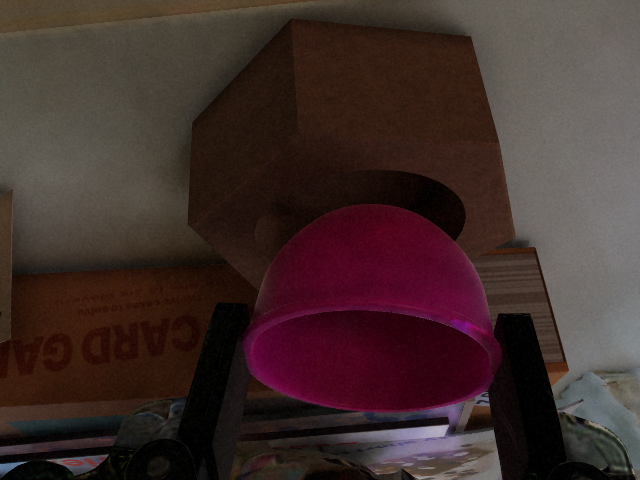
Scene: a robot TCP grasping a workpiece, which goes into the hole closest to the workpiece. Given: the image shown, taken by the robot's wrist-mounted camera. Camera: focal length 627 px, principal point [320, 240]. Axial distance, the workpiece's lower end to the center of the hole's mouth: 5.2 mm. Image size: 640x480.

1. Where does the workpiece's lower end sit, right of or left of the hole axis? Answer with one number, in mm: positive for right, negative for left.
3.3

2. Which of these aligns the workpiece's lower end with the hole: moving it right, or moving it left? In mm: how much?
left, 3.3 mm

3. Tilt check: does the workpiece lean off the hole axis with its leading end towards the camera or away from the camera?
away

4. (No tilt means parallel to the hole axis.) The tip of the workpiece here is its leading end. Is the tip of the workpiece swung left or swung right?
It's swung right.

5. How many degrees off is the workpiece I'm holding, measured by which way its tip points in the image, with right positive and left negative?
8°

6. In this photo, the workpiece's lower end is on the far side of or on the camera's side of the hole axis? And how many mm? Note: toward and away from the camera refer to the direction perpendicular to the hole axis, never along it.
camera's side, 3.2 mm
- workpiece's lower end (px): [373, 242]
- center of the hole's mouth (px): [360, 232]
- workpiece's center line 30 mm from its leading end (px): [369, 349]
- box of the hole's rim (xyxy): [255, 169, 465, 280]
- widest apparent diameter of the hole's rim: 211 px
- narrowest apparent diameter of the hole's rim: 108 px
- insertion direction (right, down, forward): [-0.07, -0.86, 0.50]
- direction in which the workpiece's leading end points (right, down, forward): [0.08, -0.82, 0.56]
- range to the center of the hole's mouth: 16.8 cm
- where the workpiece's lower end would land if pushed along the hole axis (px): [371, 225]
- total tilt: 9°
